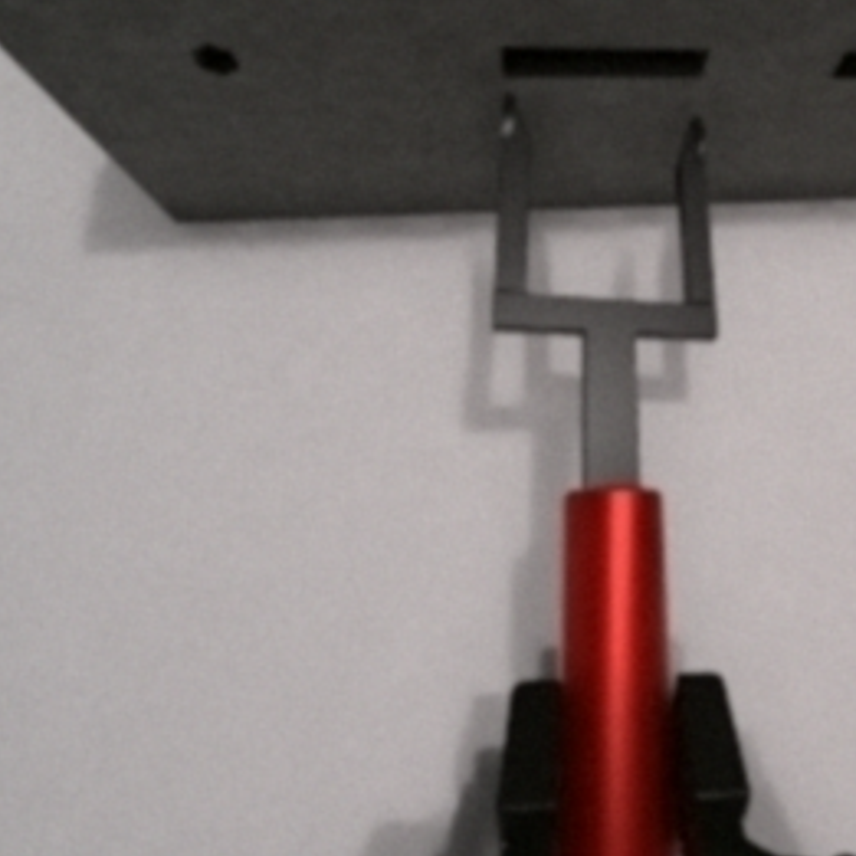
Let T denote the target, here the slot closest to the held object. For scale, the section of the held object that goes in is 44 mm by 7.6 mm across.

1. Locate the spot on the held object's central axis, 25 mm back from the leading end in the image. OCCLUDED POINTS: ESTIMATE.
[606, 207]
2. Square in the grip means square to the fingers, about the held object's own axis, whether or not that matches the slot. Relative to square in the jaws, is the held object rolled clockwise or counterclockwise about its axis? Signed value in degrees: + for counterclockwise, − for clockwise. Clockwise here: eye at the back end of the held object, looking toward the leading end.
-8
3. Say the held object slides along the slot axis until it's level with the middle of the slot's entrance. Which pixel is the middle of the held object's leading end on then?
[601, 83]
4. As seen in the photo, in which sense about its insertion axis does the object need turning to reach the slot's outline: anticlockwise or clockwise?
anticlockwise
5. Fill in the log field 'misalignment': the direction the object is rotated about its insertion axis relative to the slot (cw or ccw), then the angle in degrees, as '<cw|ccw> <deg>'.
cw 5
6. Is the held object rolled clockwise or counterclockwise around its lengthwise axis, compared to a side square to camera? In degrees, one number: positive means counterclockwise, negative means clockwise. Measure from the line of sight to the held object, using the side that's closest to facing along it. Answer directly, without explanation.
-11
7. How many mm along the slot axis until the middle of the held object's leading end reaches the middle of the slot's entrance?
7.2 mm
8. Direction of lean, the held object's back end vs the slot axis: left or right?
left
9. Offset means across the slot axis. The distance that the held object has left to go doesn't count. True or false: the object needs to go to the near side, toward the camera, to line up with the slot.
True
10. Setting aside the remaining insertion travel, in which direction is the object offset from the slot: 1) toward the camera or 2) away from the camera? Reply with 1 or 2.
2
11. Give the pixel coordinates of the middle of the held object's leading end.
[605, 109]
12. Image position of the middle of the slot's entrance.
[606, 63]
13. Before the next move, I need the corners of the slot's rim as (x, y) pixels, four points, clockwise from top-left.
[500, 46], [711, 49], [701, 78], [502, 77]
